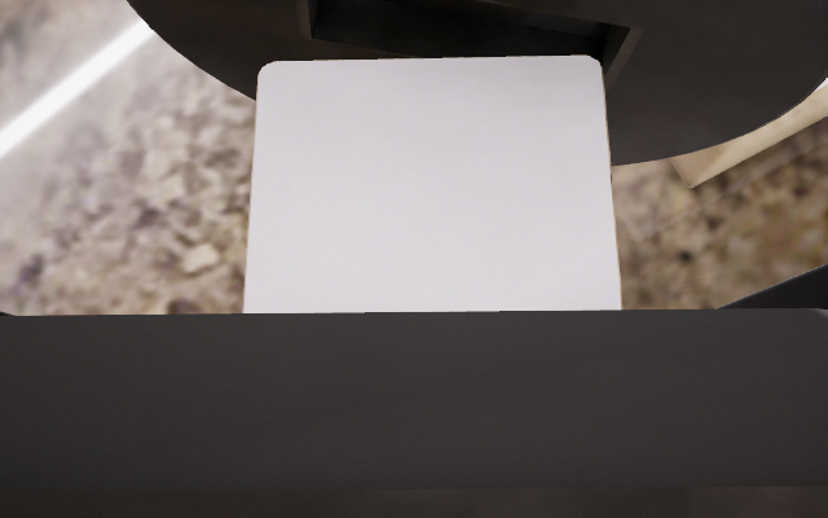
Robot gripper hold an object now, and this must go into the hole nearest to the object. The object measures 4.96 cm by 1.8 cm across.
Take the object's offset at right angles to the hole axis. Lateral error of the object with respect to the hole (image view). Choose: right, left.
Left
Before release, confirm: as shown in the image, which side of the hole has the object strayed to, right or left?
Left
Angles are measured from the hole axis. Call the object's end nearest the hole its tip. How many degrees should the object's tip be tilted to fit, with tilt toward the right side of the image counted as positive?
9°
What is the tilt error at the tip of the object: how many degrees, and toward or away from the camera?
7° away from the camera
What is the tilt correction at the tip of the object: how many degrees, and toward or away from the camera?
7° toward the camera
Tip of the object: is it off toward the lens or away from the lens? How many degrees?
Away from the lens, 7°
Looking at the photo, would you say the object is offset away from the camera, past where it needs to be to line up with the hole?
No
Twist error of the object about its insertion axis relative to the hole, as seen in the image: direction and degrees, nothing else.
counterclockwise 5°
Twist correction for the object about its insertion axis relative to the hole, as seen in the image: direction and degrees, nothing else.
clockwise 5°
